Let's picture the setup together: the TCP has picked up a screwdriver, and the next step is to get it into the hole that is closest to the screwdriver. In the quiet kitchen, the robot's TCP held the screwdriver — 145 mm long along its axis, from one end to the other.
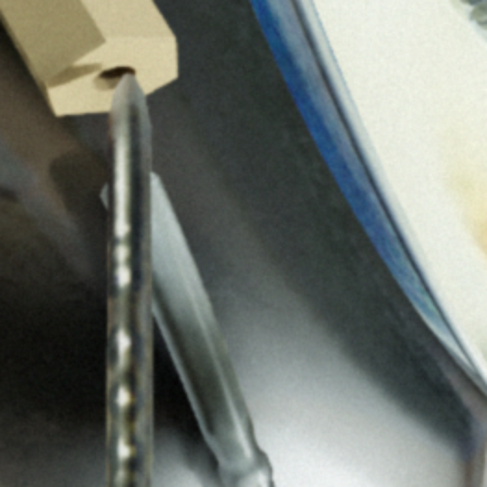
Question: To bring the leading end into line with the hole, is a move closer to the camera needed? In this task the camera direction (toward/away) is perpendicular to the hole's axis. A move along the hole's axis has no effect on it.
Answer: No
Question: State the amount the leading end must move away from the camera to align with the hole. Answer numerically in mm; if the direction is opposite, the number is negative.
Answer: 4
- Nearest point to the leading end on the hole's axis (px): (122, 95)
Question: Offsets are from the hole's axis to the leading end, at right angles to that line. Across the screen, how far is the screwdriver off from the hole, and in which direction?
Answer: 2 mm to the right
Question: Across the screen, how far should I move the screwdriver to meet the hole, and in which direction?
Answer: 2 mm to the left
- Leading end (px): (129, 76)
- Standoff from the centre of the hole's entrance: 3 mm
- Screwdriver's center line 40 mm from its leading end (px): (123, 403)
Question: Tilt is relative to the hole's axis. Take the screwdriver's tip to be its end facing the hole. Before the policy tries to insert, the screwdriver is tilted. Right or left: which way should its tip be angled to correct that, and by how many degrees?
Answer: Left, 20 degrees
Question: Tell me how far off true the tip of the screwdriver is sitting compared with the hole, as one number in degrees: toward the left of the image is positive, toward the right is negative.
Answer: -20°
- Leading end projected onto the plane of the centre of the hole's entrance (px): (119, 59)
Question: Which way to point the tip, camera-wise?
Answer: Toward the camera.
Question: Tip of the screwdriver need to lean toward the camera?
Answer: Yes
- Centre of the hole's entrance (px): (113, 78)
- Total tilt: 23°
